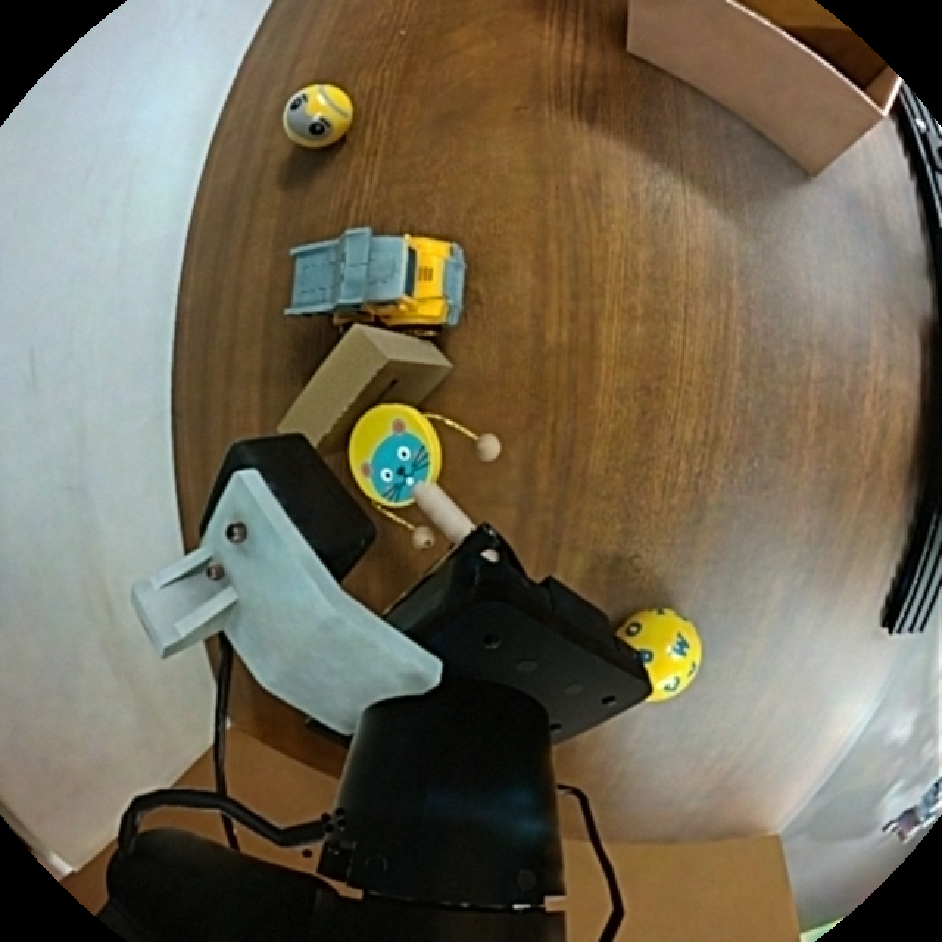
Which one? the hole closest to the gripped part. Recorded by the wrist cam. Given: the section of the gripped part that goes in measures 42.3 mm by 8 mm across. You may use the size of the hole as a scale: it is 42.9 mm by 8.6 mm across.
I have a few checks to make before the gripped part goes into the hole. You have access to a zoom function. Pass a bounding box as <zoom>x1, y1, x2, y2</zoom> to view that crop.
<zoom>220, 300, 490, 570</zoom>
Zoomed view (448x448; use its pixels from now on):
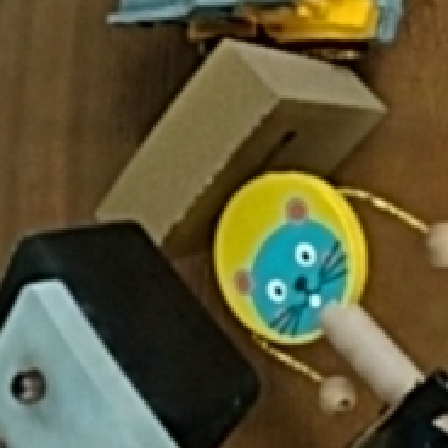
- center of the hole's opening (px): (251,178)
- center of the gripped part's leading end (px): (236,201)
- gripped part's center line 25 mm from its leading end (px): (285,256)
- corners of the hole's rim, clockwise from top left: (286,131), (298,131), (220,221), (207,224)
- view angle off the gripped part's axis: 65°
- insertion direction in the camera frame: [-0.67, -0.74, 0.03]
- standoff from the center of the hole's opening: 4.5 mm
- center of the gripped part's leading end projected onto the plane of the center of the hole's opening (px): (227,191)
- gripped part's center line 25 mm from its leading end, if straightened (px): (286,259)
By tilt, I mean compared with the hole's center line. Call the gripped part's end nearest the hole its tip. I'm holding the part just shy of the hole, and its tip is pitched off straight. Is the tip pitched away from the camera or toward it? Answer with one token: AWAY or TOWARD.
AWAY
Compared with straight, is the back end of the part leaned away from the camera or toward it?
Toward the camera
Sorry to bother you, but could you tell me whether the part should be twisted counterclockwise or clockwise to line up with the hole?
Clockwise
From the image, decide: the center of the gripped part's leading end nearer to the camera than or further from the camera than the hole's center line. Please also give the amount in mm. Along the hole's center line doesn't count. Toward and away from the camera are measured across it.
Can't tell exactly from this view: somewhere between 12.0 mm nearer and 1.0 mm nearer. I'd look again from closer, or from another side.
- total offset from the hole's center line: 10.9 mm
